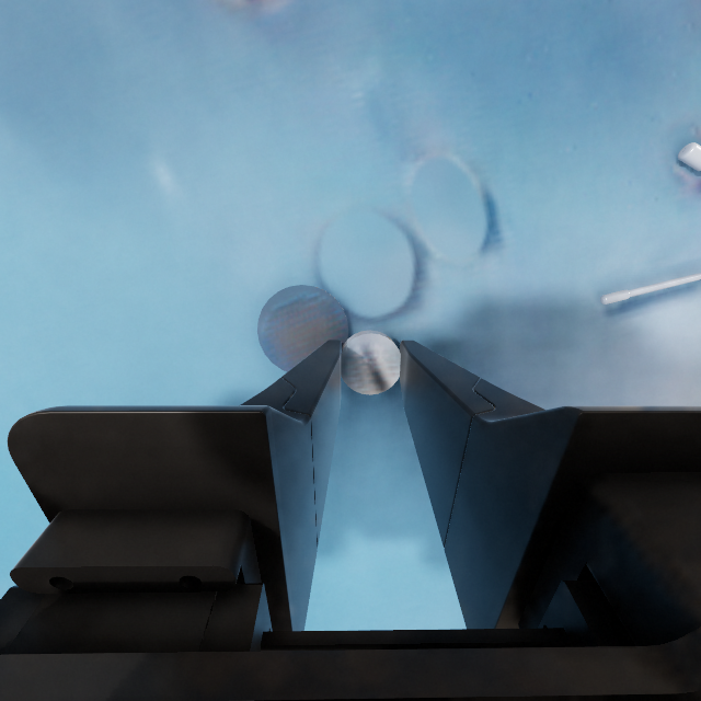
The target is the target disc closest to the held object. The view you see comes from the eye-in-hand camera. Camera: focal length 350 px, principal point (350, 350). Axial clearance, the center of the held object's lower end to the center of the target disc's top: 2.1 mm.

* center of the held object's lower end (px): (369, 360)
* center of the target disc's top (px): (303, 331)
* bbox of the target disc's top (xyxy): [257, 285, 348, 374]
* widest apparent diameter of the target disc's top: 92 px
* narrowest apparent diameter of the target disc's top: 89 px
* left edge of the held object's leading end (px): (338, 360)
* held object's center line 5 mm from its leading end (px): (370, 364)
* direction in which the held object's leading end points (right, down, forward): [-0.02, -0.23, 0.97]
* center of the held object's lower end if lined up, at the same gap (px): (302, 331)
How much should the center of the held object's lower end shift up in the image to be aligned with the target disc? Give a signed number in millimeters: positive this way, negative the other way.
9.4
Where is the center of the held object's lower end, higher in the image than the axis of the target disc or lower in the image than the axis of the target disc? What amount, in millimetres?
lower, 9.4 mm
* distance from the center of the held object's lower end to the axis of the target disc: 23.6 mm
